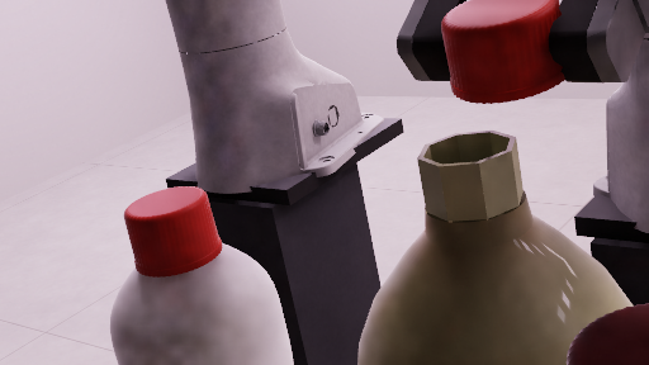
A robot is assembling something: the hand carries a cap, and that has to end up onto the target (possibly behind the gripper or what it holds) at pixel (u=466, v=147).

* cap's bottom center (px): [511, 77]
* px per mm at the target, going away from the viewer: 1.3
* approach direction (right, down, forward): [0.19, 0.92, 0.34]
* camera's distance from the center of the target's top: 24.4 cm
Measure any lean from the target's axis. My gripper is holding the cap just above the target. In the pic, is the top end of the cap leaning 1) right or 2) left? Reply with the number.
2
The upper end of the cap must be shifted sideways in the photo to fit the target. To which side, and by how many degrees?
Right, 4°
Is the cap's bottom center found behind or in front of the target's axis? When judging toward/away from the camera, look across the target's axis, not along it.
behind
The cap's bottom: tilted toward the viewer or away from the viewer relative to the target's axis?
away
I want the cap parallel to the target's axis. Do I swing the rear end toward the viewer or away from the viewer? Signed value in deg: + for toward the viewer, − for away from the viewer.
-6
